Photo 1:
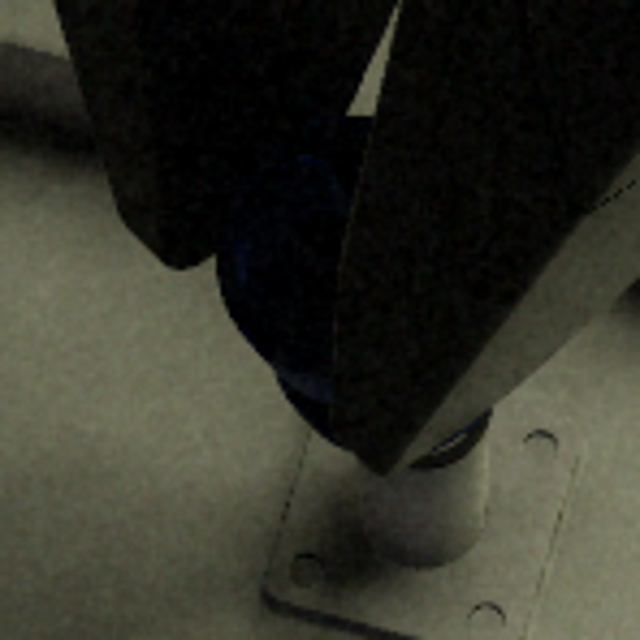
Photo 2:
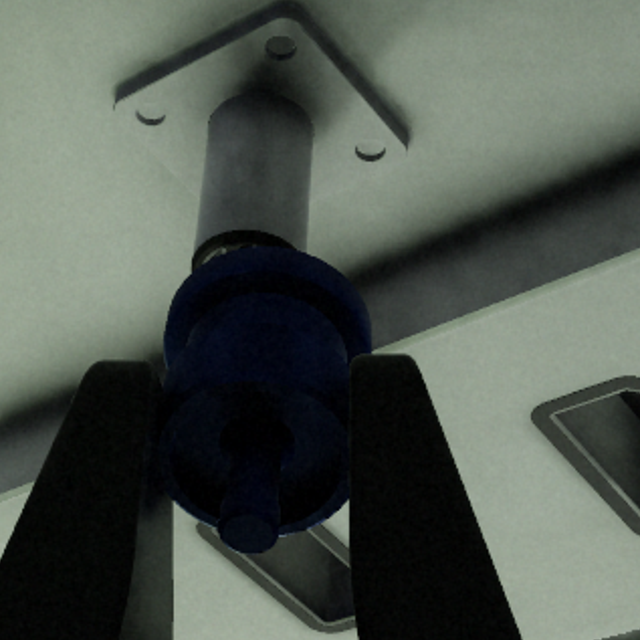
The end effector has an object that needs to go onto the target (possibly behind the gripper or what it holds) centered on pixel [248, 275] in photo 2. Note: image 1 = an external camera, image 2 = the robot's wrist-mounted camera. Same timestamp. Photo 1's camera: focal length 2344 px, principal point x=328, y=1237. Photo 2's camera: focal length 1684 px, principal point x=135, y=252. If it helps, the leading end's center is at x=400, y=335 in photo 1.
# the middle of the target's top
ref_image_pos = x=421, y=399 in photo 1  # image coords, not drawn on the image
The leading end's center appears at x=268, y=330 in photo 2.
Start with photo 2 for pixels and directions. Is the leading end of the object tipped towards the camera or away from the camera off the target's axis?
Away
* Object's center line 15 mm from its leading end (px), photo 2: x=255, y=463
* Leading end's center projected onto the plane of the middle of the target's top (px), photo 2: x=273, y=275
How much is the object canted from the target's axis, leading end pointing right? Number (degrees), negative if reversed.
1
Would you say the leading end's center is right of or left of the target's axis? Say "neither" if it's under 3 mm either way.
neither
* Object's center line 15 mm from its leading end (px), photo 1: x=335, y=241
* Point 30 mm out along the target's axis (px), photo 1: x=417, y=98
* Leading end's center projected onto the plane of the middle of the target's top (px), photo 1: x=401, y=378
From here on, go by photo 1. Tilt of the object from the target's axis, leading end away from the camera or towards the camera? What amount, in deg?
10° away
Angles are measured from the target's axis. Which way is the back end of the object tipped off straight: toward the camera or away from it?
The back end is tipped toward the camera.
